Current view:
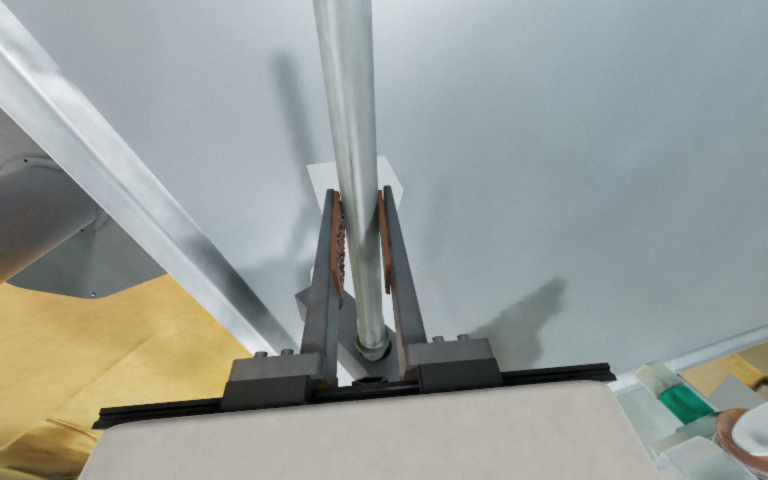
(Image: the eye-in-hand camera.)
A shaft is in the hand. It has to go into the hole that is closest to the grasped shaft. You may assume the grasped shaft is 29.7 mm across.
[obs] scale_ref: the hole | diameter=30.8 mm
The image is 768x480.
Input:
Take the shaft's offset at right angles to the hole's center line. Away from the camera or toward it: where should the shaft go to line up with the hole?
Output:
Away from it

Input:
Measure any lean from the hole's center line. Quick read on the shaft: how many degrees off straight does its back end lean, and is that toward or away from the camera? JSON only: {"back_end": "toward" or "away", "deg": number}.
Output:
{"back_end": "toward", "deg": 8}

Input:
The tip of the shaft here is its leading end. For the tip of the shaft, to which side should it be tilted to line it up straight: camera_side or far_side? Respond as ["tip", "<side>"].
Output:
["tip", "camera_side"]

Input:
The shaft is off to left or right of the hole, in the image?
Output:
Left

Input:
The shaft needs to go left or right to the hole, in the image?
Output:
Right
